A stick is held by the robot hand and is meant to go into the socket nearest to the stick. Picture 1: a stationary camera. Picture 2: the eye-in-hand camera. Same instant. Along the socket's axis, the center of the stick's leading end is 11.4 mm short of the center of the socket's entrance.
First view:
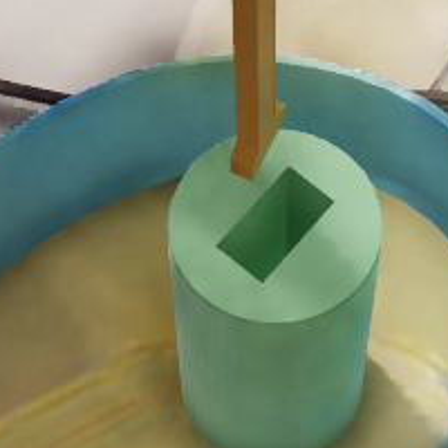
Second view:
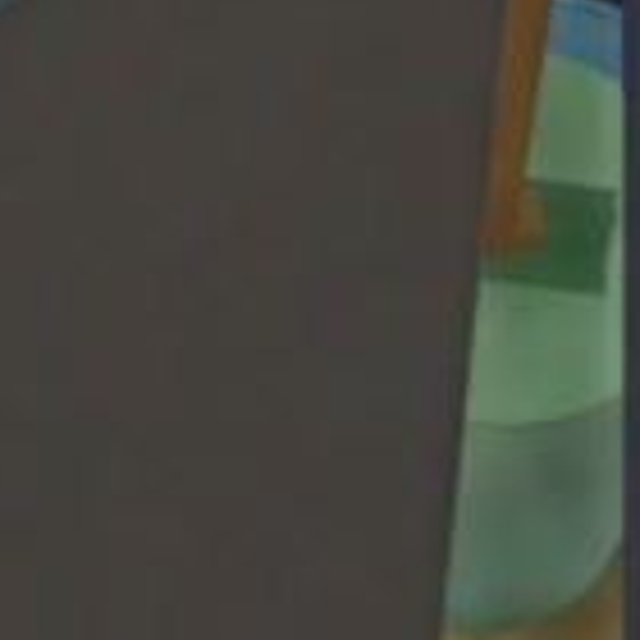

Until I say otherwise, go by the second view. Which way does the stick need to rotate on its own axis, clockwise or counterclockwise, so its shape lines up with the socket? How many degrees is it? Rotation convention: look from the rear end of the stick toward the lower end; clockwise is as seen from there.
14.7° clockwise
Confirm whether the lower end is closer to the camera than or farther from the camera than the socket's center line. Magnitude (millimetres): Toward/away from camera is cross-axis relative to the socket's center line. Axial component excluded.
5 mm closer
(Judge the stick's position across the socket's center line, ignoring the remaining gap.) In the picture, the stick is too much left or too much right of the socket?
Too much left
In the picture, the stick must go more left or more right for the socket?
More right
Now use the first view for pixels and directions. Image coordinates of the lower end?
(257, 144)
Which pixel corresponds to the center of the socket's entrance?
(275, 223)
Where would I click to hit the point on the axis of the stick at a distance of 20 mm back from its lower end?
(257, 65)
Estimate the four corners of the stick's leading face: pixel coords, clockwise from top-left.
(263, 107), (285, 116), (252, 181), (229, 172)
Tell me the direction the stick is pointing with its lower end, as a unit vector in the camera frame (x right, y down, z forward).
[-0.03, 0.44, 0.90]
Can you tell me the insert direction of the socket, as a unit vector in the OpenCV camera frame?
[-0.04, 0.43, 0.90]
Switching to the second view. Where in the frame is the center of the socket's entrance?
(508, 229)
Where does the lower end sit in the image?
(465, 239)
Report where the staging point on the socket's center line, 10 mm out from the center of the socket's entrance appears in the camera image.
(516, 177)
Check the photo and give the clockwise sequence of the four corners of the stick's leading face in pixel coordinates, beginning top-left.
(388, 226), (536, 209), (543, 252), (393, 270)
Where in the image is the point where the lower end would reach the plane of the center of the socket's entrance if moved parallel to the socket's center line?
(458, 297)
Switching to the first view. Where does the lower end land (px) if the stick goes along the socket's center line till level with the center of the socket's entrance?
(257, 184)
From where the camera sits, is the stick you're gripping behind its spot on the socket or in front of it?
Behind
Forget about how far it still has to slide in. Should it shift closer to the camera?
Yes
